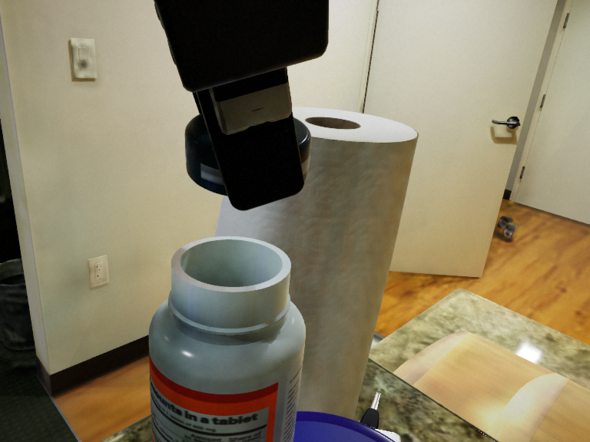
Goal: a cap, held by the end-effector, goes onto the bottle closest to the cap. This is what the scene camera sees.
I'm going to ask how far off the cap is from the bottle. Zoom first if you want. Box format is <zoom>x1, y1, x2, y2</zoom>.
<zoom>80, 80, 330, 330</zoom>
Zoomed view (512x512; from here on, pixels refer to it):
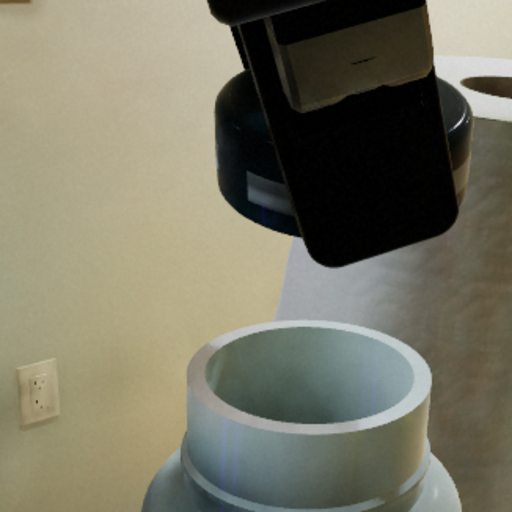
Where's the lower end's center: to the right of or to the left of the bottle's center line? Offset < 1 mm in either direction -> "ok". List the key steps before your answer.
Lower end at [343, 180], bottle at [311, 370]
Gap along the axis ≈ 24.4 mm
Pushed straight on, it lands at [336, 321]
Its miss has a component of 22.2 px to the right
Scale that way ≈ 6.35 px/mm
Offset = 22.2 / 6.35 = 3.5 mm
So: right
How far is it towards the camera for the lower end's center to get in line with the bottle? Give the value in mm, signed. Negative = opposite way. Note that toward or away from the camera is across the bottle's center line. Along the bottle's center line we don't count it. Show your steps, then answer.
Lower end at [343, 180], bottle at [311, 370]
Gap along the axis ≈ 24.4 mm
Pushed straight on, it lands at [336, 321]
Its miss has a component of 50.2 px further from the camera
Scale that way ≈ 2.79 px/mm
Offset = 50.2 / 2.79 = 18.0 mm
So: 18.0
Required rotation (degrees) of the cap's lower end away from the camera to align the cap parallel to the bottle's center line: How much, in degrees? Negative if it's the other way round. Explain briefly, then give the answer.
Lower end at [343, 180]
10 mm back along its center line: [345, 122]
If it were straight, that would be at [347, 118]
The difference has a component of 2.8 px nearer to the camera
At about 1.47 px/mm, that's 2.8 / 1.47 = 1.9 mm
Its back end leans asin(1.9 / 10) = 11° that way, so its lower end points further from the camera
So: -11
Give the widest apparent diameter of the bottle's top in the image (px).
247 px
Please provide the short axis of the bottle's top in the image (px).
115 px
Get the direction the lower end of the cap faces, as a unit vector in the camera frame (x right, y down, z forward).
[-0.09, 0.83, 0.55]
